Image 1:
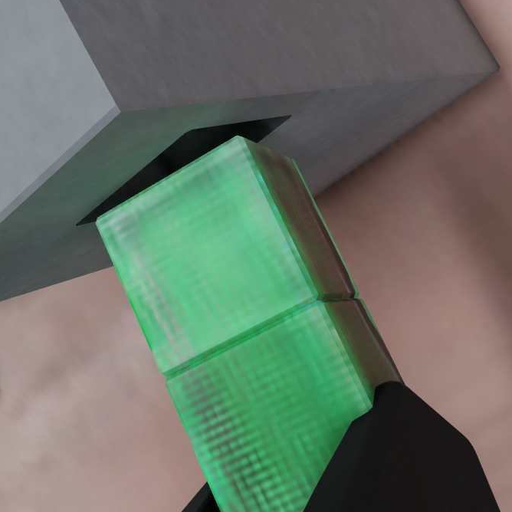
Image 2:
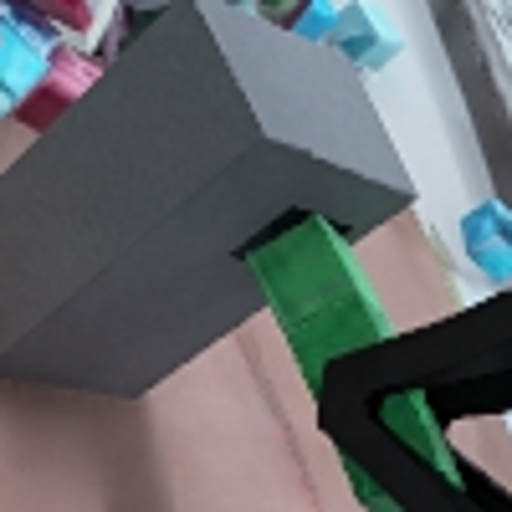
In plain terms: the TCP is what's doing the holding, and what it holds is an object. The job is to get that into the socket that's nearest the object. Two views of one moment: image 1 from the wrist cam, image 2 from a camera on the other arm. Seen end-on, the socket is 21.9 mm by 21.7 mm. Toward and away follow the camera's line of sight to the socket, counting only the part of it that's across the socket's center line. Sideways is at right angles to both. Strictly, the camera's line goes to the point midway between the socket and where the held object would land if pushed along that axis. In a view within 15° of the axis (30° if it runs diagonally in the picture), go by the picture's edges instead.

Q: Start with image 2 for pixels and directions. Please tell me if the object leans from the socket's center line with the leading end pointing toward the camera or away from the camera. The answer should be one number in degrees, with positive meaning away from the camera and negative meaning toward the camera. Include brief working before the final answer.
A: If it were straight, the object would be seen about 64° from end-on
It's seen about 60° from end-on
Its back end leans 64 - 60 = 4° toward the camera, so its leading end points away from the camera
So: 4
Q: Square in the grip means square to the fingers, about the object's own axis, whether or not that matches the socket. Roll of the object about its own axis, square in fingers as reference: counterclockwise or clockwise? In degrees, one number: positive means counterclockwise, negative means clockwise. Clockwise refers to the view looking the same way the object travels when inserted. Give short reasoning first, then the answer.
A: Across its leading end, its midline runs from (263,273) to (335,231)
Square in the fingers, that would run from (270,277) to (328,226)
So it's rolled about 18° clockwise
So: -18
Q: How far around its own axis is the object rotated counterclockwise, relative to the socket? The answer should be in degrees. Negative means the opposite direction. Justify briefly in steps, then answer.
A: Across its leading end, its midline runs from (263,273) to (335,231)
Matched to the socket, that would run from (271,277) to (328,226)
So it's rolled about 19° clockwise
So: -19
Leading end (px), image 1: (198,186)
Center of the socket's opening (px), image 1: (186,169)
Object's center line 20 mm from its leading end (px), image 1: (267,335)
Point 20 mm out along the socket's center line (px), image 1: (264,311)
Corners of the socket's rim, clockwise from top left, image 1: (73,226), (188,129), (294,114), (184,199)
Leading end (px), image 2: (299,252)
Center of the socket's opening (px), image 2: (290,241)
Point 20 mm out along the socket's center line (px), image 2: (324,322)
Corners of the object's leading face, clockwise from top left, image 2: (243,256), (318,212), (352,249), (281,290)
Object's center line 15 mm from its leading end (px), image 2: (328,309)
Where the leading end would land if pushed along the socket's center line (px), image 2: (294,241)
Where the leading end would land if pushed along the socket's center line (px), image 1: (187,166)
